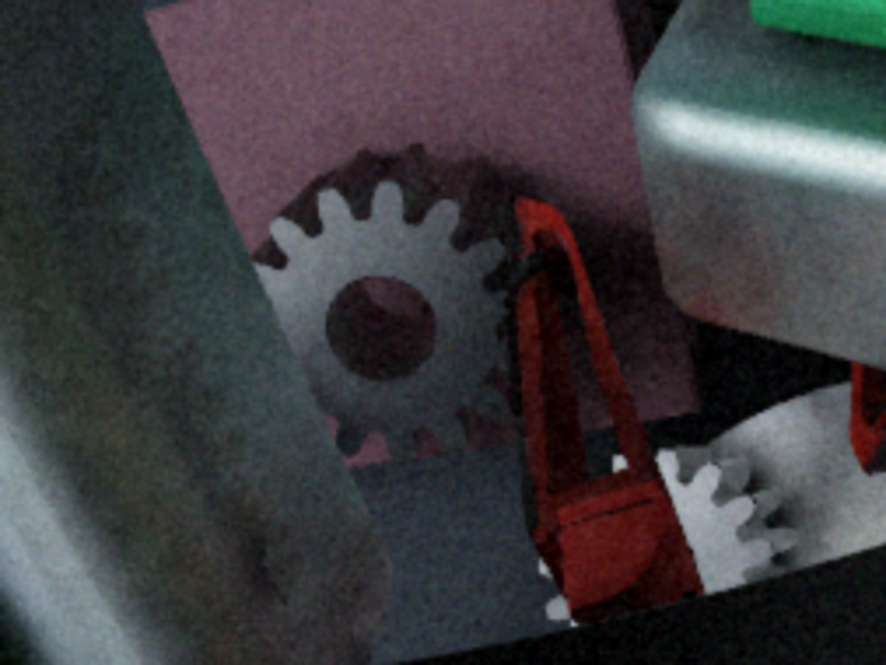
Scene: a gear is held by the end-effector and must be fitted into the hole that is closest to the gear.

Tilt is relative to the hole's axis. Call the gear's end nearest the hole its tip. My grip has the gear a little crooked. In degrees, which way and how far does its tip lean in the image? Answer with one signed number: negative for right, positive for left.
5°
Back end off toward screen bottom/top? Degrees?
Toward screen bottom, 13°
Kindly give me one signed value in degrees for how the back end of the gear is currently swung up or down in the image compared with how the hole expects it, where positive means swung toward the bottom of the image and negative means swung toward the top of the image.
+13°
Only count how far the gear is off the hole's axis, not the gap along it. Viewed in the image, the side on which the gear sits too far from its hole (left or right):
Right
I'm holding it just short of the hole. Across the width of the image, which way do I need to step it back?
To the left.
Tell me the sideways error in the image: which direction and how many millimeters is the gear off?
Right, 3.9 mm
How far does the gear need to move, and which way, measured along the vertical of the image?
2.0 mm toward the bottom
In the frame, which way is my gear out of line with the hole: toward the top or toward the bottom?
top
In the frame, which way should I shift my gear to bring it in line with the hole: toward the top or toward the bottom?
bottom
